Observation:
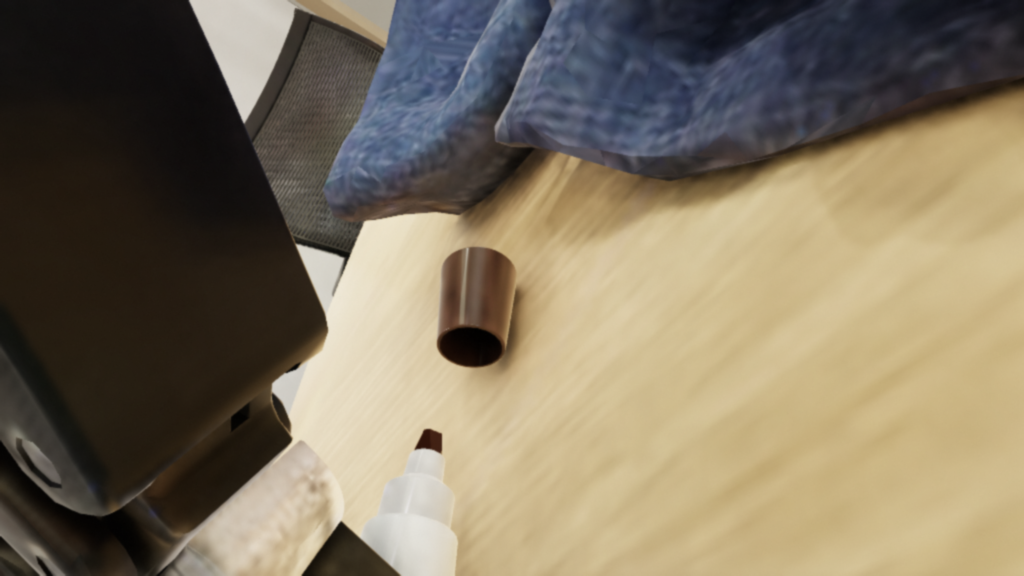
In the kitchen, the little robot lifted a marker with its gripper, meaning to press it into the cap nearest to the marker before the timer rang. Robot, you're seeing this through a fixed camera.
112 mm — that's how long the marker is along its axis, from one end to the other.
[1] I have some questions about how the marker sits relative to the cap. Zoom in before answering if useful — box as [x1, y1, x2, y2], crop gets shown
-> [290, 126, 740, 576]
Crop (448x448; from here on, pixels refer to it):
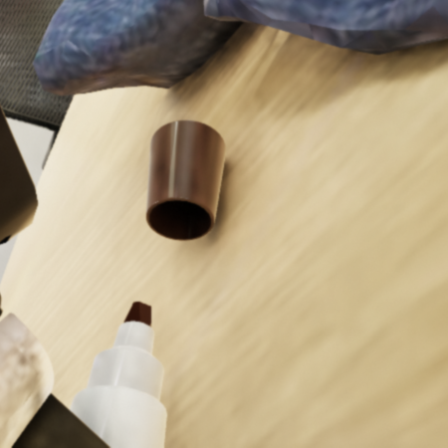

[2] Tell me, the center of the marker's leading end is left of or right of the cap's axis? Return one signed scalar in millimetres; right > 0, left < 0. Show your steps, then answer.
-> Leading end at (144, 301), cap at (180, 220)
Gap along the axis ≈ 22.5 mm
Pushed straight in, it lands at (157, 210)
Its miss has a component of 23.5 px left
Scale that way ≈ 4.54 px/mm
Offset = 23.5 / 4.54 = 5.2 mm
So: -5.2

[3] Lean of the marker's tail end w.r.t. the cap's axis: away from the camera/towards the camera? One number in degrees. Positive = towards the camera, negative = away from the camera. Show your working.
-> Leading end at (144, 301)
20 mm back along its center line: (122, 404)
If it were straight, that would be at (129, 405)
The difference has a component of 1.0 px towards the camera
At about 2.32 px/mm, that's 1.0 / 2.32 = 0.4 mm
Its tail end leans asin(0.4 / 20) = 1° that way, so its leading end points away from the camera
So: +1

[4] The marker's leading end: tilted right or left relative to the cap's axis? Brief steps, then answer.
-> Leading end at (144, 301)
20 mm back along its center line: (122, 404)
If it were straight, that would be at (129, 405)
The difference has a component of 6.6 px left
At about 5.97 px/mm, that's 6.6 / 5.97 = 1.1 mm
Its tail end leans asin(1.1 / 20) = 3° that way, so its leading end points right
So: Right

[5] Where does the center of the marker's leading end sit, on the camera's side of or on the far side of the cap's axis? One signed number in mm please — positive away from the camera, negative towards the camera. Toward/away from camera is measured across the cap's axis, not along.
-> -2.5
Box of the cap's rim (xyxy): [149, 200, 211, 239]
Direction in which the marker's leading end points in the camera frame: [0.09, -0.69, 0.71]
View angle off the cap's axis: 52 deg
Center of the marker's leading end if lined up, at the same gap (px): (170, 310)
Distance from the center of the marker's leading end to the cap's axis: 5.7 mm
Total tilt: 3 deg
